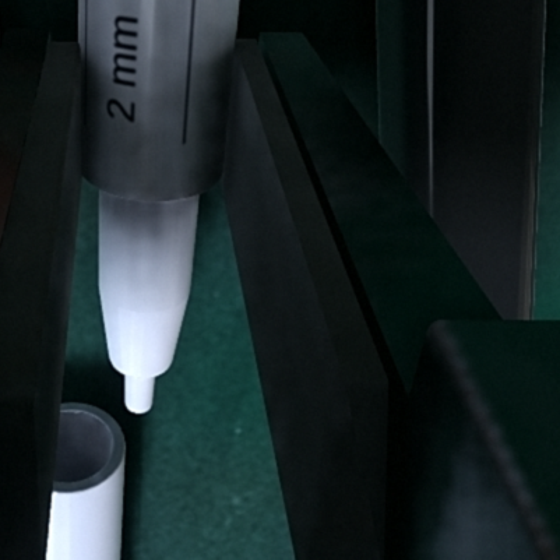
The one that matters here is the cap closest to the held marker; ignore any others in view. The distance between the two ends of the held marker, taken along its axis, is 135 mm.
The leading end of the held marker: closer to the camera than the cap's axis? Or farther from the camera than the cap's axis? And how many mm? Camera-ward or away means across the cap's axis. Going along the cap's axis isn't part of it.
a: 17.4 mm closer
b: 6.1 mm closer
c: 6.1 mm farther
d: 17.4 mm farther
b

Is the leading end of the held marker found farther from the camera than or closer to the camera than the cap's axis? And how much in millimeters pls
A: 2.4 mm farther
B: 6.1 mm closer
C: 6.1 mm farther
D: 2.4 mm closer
B

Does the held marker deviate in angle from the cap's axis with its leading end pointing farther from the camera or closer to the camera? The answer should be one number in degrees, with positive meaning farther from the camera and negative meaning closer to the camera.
-2

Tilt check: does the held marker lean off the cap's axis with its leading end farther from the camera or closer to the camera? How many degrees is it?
Closer, 2°

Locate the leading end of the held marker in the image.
(138, 410)

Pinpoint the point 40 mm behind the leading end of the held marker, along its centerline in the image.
(154, 96)

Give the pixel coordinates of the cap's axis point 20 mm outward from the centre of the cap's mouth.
(67, 326)

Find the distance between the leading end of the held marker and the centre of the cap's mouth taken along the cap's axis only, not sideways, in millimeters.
12.7 mm

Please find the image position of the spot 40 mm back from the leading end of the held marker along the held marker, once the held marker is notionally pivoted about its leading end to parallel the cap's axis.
(149, 103)

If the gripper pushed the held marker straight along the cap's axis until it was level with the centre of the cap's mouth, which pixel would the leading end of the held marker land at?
(135, 484)

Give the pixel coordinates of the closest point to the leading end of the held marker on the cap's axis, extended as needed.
(68, 372)
